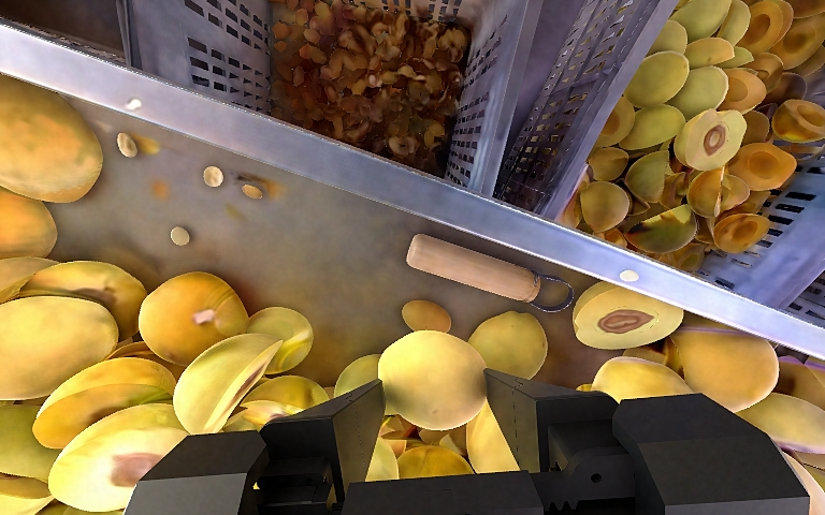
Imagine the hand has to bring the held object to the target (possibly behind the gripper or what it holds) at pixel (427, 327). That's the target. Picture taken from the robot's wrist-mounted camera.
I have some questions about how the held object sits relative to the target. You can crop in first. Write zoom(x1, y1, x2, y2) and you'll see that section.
zoom(330, 260, 530, 460)
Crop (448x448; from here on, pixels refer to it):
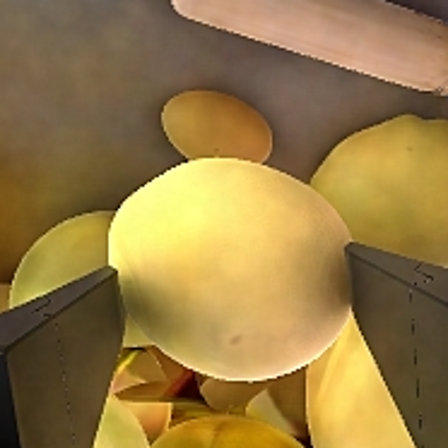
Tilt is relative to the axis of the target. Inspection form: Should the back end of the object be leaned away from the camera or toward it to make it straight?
The back end should be leaned 5° away from the camera.
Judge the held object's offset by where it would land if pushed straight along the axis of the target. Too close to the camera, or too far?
Too far.
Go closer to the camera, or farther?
Closer.
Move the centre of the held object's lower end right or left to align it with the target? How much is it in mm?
0.6 mm left
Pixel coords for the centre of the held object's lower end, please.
(232, 257)
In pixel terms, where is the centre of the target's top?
(218, 151)
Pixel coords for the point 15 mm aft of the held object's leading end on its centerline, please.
(237, 298)
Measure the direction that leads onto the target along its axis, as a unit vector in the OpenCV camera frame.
[-0.02, -0.38, 0.92]
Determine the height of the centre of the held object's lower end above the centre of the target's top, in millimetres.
43.2
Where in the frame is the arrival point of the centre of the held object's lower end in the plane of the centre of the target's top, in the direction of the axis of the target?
(221, 161)
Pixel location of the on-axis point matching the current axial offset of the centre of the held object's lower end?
(229, 245)
